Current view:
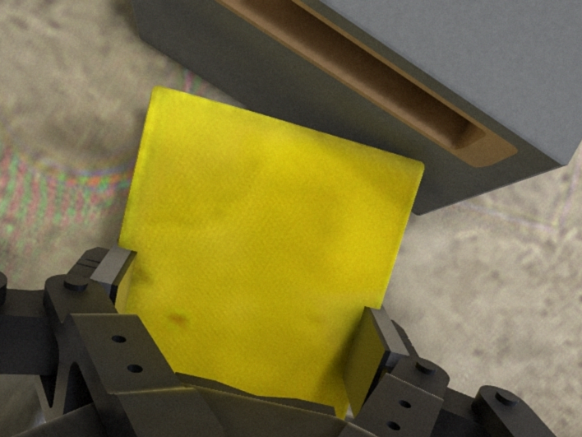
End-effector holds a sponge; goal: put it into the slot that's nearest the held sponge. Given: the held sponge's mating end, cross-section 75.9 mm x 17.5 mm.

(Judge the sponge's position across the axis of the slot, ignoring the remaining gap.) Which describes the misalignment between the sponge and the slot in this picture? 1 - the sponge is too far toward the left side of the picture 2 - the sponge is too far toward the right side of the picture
1

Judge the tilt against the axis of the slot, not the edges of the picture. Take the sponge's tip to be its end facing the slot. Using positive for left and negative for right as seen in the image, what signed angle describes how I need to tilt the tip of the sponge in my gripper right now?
-16°

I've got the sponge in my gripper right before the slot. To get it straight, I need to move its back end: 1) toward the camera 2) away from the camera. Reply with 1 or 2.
1

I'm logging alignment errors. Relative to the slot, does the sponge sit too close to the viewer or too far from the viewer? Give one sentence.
It sits too far from the viewer.
